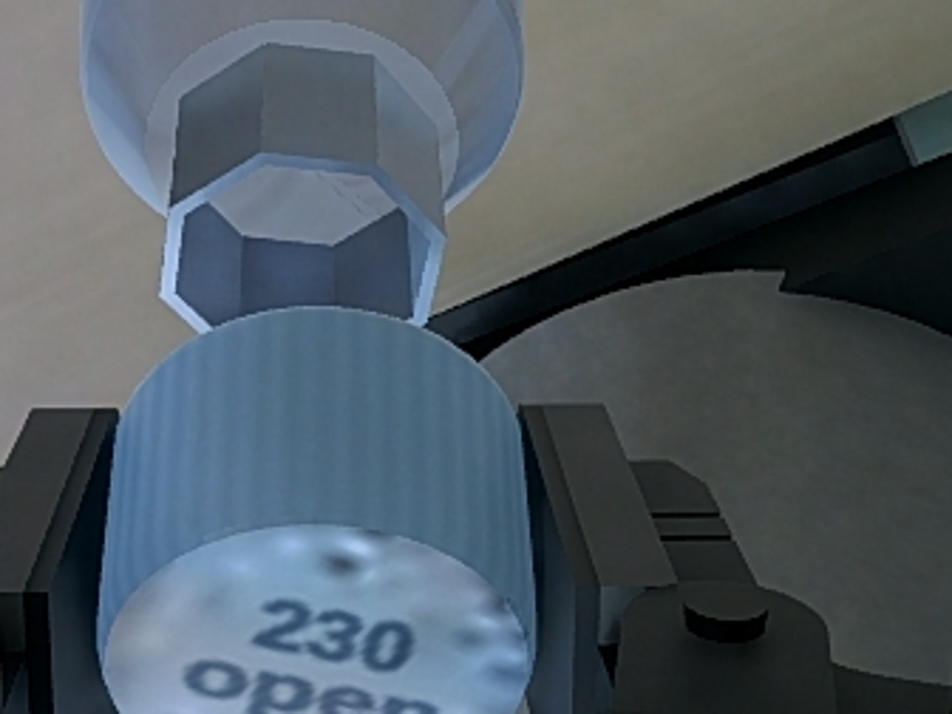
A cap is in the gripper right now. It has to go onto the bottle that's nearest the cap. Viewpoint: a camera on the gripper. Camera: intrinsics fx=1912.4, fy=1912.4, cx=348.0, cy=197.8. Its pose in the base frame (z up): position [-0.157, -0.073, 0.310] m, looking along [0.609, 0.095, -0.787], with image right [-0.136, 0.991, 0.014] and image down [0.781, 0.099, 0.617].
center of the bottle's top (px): (301, 267)
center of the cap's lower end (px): (319, 457)
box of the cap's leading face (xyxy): [114, 301, 524, 595]
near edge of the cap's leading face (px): (320, 300)
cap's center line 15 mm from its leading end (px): (317, 596)
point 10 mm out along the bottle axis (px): (300, 337)
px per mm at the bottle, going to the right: 10.3
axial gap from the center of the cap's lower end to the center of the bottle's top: 30 mm
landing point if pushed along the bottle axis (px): (318, 226)
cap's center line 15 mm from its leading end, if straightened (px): (319, 599)
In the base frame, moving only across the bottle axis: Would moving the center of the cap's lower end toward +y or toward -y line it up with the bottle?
-y
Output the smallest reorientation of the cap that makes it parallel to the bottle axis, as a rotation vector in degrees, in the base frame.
[-1, 1, 0]
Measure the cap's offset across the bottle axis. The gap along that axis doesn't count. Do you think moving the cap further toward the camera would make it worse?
Yes
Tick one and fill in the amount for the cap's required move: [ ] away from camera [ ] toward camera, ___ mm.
Away from camera, 5 mm
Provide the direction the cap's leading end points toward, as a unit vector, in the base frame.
[0.02, 0.01, -1.00]
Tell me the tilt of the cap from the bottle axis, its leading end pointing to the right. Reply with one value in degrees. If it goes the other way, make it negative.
1
